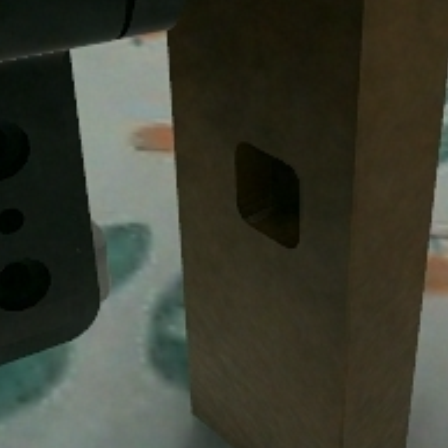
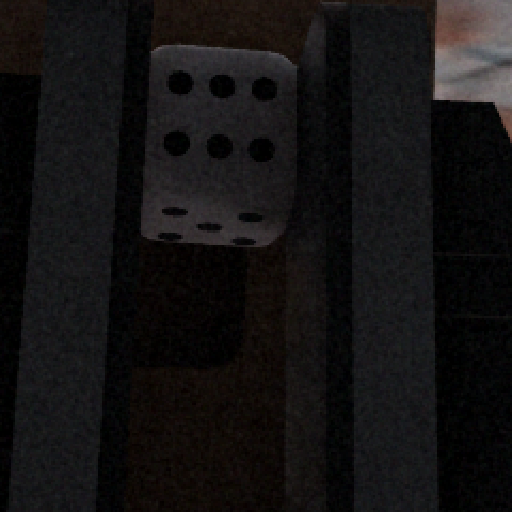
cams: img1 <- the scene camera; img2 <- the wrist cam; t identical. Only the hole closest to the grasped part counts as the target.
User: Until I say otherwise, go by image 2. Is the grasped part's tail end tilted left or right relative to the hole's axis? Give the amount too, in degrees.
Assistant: Right, 9°
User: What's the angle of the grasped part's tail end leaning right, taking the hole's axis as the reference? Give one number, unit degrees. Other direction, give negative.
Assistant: 9
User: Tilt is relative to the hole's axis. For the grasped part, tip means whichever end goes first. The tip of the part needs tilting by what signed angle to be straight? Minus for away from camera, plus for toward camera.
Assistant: +3°
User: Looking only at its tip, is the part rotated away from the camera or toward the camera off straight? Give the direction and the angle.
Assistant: Away from the camera, 3°
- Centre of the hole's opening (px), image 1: (266, 195)
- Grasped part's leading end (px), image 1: (96, 246)
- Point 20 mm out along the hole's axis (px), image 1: (155, 245)
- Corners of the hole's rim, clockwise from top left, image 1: (234, 135), (301, 171), (299, 256), (236, 217)
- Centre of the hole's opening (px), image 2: (164, 287)
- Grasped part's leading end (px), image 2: (207, 177)
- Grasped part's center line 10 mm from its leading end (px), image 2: (218, 127)
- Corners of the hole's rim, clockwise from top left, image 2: (89, 207), (250, 212), (241, 369), (75, 364)
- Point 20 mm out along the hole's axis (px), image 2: (135, 208)
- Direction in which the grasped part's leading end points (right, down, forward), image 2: [-0.13, 0.33, 0.93]
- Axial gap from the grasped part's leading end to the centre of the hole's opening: 25 mm
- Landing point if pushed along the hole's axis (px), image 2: (233, 281)
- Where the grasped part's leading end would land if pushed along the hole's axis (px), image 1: (240, 184)
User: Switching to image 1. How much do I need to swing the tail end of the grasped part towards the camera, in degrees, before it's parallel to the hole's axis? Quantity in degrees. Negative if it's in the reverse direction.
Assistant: 8
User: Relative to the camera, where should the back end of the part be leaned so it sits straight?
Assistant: Toward the camera
